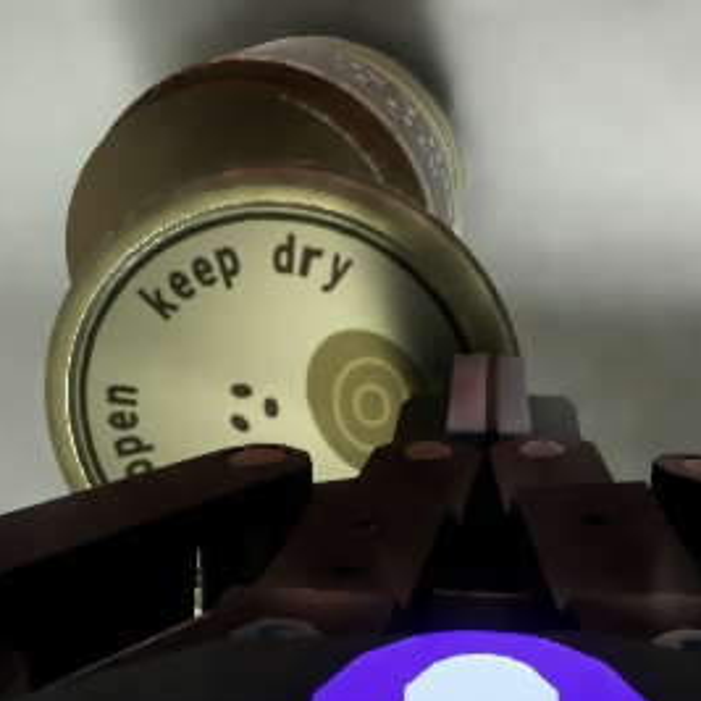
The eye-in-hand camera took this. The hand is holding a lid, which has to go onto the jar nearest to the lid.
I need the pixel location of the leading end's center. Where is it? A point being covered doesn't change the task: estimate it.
[289, 397]
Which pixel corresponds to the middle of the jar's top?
[232, 264]
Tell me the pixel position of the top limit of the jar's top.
[220, 86]
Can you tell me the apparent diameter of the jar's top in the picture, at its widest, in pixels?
354 px
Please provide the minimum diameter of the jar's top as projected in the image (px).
322 px
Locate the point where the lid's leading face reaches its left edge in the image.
[57, 391]
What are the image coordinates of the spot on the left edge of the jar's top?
[64, 260]
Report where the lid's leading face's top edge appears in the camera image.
[280, 158]
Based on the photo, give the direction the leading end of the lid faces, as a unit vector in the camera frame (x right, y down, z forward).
[0.05, -0.28, 0.96]
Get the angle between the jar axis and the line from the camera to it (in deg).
22°
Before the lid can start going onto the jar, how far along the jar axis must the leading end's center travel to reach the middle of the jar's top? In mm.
46.5 mm
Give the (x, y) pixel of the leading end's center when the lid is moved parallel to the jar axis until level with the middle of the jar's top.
[346, 311]
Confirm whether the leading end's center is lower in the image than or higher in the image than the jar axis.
lower
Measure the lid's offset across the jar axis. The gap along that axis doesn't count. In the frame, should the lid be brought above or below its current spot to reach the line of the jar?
Above
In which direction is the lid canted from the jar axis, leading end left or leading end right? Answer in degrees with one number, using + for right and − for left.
-3
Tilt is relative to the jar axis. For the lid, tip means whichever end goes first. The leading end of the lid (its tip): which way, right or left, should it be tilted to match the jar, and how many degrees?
Right, 3°
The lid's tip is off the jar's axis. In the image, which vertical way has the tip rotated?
Down
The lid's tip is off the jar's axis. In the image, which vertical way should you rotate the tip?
Up
